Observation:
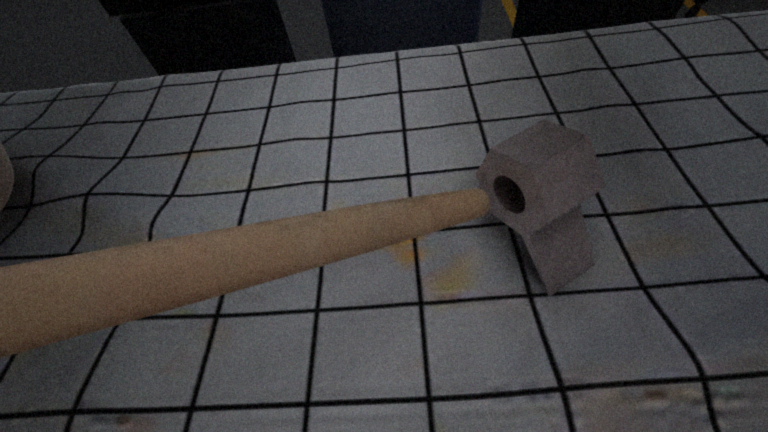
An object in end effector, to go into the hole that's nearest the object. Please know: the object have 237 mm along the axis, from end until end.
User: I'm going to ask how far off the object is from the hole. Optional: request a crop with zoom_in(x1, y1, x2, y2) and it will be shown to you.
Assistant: zoom_in(370, 100, 540, 270)
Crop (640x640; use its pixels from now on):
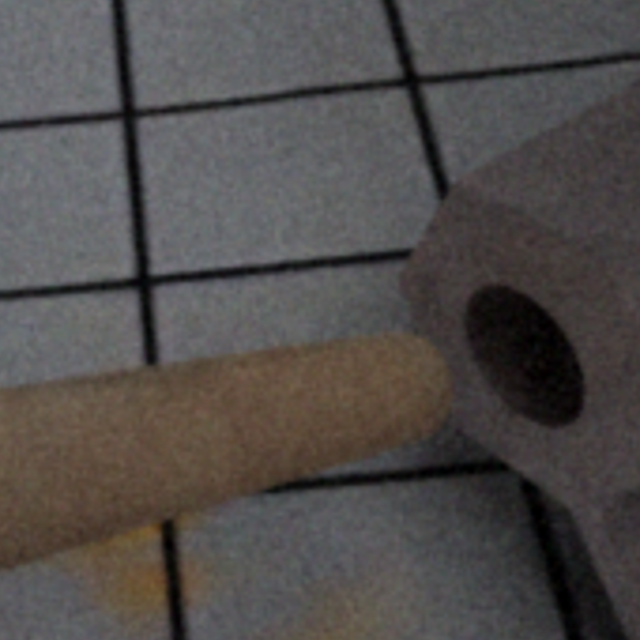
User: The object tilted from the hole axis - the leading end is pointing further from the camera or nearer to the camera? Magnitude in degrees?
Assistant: 26 degrees further
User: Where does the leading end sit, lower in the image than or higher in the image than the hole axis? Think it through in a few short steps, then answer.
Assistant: Leading end at [409, 385], hole at [521, 357]
Gap along the axis ≈ 14.5 mm
Pushed straight in, it lands at [518, 323]
Its miss has a component of 31.8 px toward the top of the picture
Scale that way ≈ 9.47 px/mm
Offset = 31.8 / 9.47 = 3.4 mm
=> higher
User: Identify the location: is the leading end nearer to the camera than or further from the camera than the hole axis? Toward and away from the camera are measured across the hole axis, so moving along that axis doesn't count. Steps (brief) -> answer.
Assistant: Leading end at [409, 385], hole at [521, 357]
Gap along the axis ≈ 14.5 mm
Pushed straight in, it lands at [518, 323]
Its miss has a component of 15.8 px nearer to the camera
Scale that way ≈ 5.38 px/mm
Offset = 15.8 / 5.38 = 2.9 mm
=> nearer
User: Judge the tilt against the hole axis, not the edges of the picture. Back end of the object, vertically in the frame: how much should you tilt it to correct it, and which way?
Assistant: 11°, down
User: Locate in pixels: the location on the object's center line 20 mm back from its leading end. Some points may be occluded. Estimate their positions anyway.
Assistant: [277, 415]
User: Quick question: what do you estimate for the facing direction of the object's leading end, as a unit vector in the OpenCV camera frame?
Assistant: [0.79, -0.16, 0.60]
